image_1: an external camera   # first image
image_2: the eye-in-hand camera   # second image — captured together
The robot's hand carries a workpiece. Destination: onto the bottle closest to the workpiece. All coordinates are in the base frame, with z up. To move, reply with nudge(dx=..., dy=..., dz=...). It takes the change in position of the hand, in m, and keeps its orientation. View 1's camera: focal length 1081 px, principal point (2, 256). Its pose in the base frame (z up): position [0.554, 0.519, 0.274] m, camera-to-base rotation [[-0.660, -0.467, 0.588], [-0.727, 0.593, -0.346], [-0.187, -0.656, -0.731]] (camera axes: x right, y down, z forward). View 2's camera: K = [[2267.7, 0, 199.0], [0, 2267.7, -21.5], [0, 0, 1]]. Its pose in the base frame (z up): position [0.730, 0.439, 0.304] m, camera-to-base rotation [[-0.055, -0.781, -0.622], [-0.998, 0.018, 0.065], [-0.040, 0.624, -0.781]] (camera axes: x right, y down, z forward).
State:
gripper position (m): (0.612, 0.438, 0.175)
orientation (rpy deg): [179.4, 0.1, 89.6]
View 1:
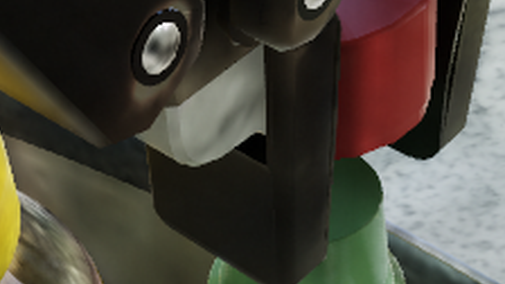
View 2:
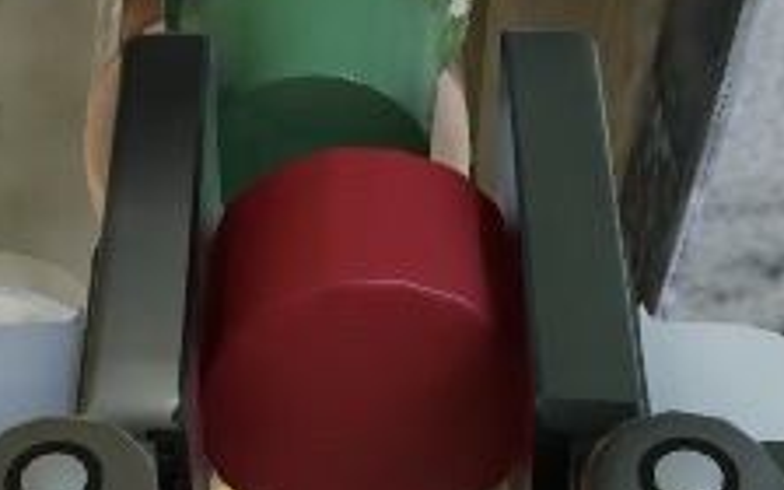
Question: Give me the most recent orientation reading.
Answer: [179.4, 0.1, 89.6]
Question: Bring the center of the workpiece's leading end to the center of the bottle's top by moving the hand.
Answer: nudge(dx=0.000, dy=0.003, dz=-0.012)
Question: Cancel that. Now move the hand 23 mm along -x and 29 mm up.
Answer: nudge(dx=-0.023, dy=0.000, dz=0.029)
